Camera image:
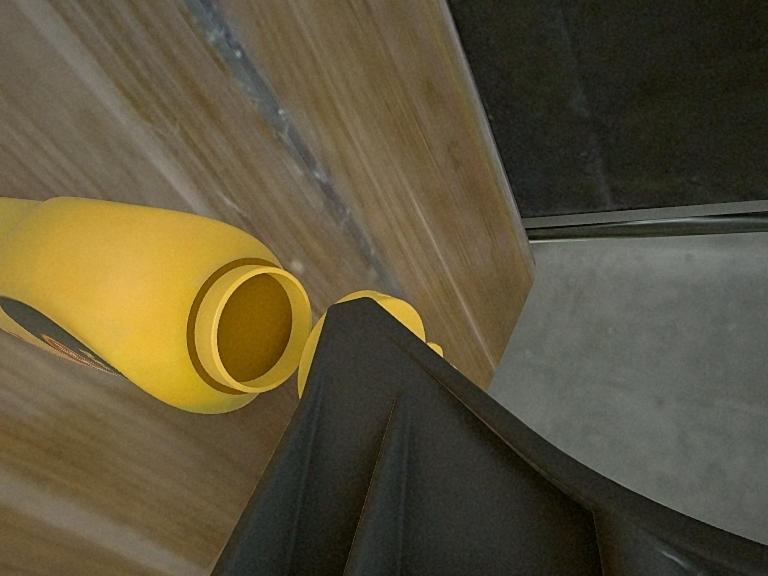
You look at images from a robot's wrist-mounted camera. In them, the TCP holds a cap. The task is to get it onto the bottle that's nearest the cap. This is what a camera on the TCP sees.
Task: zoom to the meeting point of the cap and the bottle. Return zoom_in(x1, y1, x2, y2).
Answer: zoom_in(170, 170, 490, 490)
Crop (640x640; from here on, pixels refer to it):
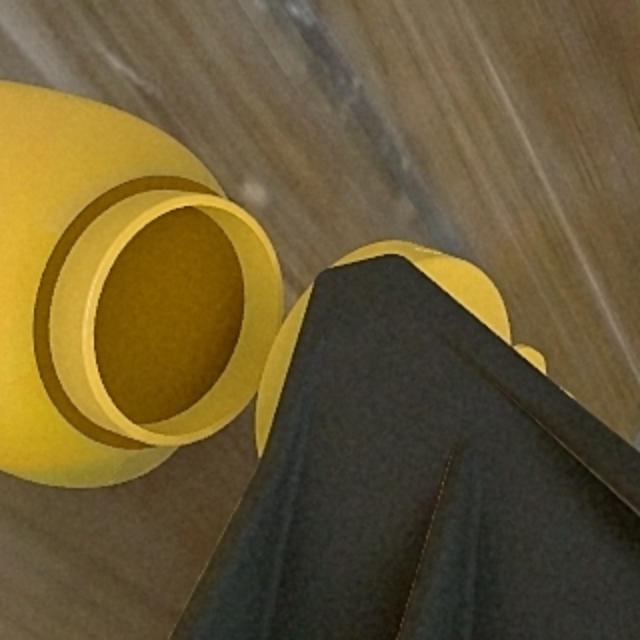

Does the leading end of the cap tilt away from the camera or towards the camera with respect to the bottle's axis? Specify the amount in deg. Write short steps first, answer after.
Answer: If it were straight, the cap would be seen about 51° from end-on
It's seen about 50° from end-on
Its back end leans 51 - 50 = 1° towards the camera, so its leading end points away from the camera
Final answer: Away, 1°

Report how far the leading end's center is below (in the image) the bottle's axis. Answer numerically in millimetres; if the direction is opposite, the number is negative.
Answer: 2.5

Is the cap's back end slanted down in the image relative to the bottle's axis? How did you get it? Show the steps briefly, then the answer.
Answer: Leading end at [368, 378]
10 mm back along its center line: [419, 402]
If it were straight, that would be at [424, 392]
The difference has a component of 11.5 px down in the image
At about 7.48 px/mm, that's 11.5 / 7.48 = 1.5 mm
Its back end leans asin(1.5 / 10) = 9° that way, so its leading end points up in the image
Final answer: Yes

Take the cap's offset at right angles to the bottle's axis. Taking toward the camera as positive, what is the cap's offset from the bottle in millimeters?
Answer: -16.1 mm

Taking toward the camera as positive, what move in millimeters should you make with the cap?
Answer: 16.1 mm
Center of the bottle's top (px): [194, 320]
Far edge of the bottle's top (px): [282, 341]
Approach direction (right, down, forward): [-0.79, -0.10, 0.61]
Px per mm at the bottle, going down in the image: 7.1
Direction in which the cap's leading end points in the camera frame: [-0.73, -0.24, 0.64]
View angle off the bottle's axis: 41°
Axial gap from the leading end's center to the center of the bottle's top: 20.2 mm
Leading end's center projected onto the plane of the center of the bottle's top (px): [268, 355]
